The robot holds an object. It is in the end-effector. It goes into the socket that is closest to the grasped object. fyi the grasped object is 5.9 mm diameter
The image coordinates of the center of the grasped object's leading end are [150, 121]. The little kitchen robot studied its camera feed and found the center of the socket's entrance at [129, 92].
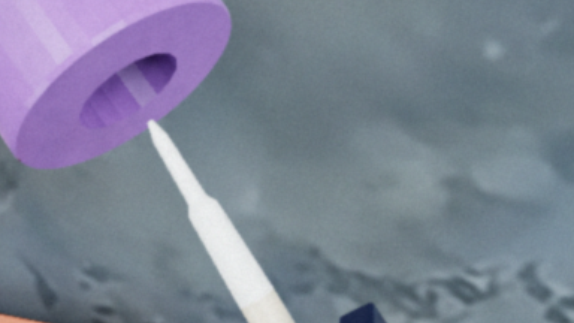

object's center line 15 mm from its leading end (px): [229, 253]
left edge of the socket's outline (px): [81, 125]
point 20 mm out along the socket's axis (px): [242, 249]
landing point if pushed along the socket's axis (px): [122, 82]
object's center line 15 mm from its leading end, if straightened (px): [239, 246]
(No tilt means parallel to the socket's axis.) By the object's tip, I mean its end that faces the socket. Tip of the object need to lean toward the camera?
No
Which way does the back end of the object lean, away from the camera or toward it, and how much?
Away from the camera, 11 degrees.
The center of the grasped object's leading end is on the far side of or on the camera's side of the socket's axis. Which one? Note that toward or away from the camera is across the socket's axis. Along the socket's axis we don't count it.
camera's side
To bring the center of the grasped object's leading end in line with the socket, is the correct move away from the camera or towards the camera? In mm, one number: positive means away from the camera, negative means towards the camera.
+3
